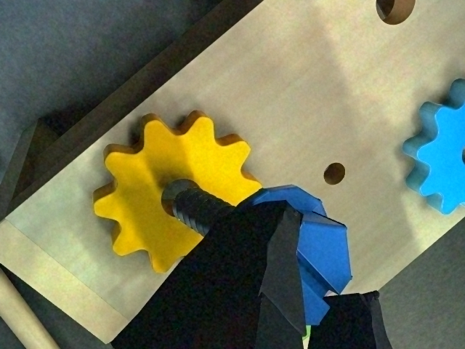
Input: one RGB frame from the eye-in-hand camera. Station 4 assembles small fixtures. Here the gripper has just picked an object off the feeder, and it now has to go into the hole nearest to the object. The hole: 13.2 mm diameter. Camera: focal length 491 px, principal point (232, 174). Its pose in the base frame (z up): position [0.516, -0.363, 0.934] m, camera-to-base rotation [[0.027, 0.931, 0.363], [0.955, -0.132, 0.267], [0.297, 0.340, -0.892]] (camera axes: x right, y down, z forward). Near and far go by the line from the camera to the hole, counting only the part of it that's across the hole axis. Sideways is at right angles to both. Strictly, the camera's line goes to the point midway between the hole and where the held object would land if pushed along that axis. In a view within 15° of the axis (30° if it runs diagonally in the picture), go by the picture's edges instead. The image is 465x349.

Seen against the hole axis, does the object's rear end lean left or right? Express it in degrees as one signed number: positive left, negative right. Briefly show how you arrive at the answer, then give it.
Leading end at (187, 205)
50 mm back along its center line: (288, 265)
If it were straight, that would be at (236, 295)
The difference has a component of 60.3 px right
At about 4.49 px/mm, that's 60.3 / 4.49 = 13.4 mm
Its rear end leans asin(13.4 / 50) = 16° that way, so its leading end points left
Answer: -16
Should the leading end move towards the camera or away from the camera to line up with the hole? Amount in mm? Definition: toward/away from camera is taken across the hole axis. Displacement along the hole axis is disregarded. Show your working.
Leading end at (187, 205), hole at (182, 198)
Gap along the axis ≈ 5.1 mm
Pushed straight in, it lands at (184, 198)
Its miss has a component of 0.9 px away from the camera
Scale that way ≈ 2.82 px/mm
Offset = 0.9 / 2.82 = 0.3 mm
Answer: 0.3 mm towards
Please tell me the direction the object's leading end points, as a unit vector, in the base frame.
[0.08, -0.26, -0.96]
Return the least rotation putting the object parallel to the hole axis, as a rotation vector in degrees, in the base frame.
[15, 4, 0]
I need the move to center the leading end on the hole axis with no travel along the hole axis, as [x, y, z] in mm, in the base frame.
[-0.1, -0.6, 0.0]
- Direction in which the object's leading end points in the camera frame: [-0.53, -0.22, 0.82]
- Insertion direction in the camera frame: [-0.30, -0.34, 0.89]
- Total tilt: 16 degrees
